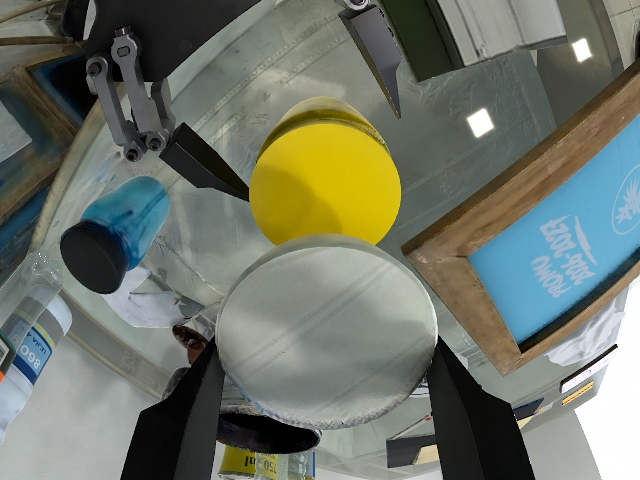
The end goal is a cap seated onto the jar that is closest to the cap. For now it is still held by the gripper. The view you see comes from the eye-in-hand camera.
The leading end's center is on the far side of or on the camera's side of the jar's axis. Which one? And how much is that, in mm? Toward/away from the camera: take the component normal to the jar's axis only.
Far side, 25.1 mm
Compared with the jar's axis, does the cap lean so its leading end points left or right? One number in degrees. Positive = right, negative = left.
-0.7
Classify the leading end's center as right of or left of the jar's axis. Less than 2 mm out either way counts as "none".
none
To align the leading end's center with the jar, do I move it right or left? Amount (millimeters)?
Right, 0.5 mm
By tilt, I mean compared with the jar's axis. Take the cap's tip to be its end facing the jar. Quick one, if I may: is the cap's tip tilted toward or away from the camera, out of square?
Away
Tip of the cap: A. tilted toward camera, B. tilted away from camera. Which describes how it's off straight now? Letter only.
B
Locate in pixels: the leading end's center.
(325, 326)
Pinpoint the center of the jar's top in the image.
(325, 200)
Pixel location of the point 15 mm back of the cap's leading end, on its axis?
(326, 353)
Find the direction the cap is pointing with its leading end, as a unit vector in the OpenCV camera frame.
[0.00, -0.20, 0.98]
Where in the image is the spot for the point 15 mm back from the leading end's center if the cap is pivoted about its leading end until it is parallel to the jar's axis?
(326, 367)
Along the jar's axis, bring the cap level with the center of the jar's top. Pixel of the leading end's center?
(324, 258)
